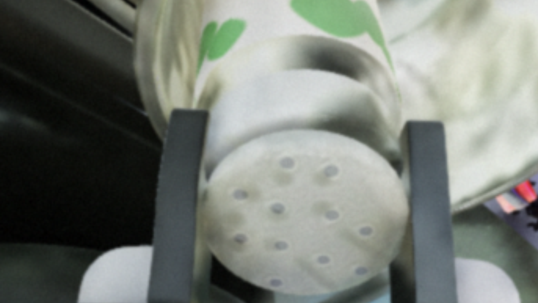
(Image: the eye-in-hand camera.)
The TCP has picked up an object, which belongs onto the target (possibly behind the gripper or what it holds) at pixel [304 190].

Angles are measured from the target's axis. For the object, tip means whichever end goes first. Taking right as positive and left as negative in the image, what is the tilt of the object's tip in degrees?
4°
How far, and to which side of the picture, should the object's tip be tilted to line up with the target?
4° to the left
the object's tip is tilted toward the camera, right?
no
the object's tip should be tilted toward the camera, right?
yes
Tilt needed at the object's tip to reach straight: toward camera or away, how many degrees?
Toward, 12°
